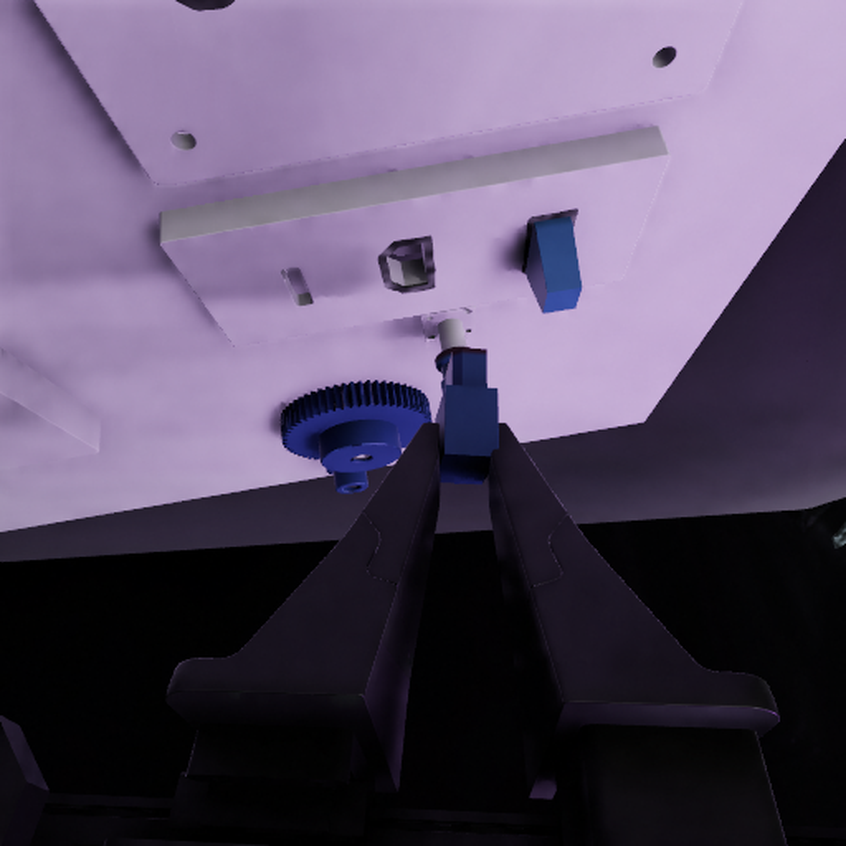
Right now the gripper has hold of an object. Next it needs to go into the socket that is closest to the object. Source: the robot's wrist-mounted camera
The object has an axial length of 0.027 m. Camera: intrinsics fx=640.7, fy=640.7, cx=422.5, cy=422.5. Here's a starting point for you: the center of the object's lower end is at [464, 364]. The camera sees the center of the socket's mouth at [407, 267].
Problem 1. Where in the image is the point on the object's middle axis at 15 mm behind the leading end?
[464, 422]

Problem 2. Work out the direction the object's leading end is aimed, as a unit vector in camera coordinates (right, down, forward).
[0.03, -0.93, 0.37]

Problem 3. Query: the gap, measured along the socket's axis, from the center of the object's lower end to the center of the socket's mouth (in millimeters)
30

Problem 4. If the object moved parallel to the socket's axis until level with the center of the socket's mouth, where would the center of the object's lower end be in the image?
[443, 260]

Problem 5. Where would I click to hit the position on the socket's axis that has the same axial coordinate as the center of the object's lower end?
[425, 371]

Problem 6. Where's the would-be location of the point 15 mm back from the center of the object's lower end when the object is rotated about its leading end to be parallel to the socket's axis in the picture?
[476, 421]

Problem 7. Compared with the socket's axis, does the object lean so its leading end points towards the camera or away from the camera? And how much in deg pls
1° away

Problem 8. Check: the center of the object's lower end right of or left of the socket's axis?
right

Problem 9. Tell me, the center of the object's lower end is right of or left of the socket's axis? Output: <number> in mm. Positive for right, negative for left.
9

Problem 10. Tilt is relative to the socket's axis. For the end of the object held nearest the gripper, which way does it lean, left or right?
left

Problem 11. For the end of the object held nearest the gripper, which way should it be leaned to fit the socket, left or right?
right

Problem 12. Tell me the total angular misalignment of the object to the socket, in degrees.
10
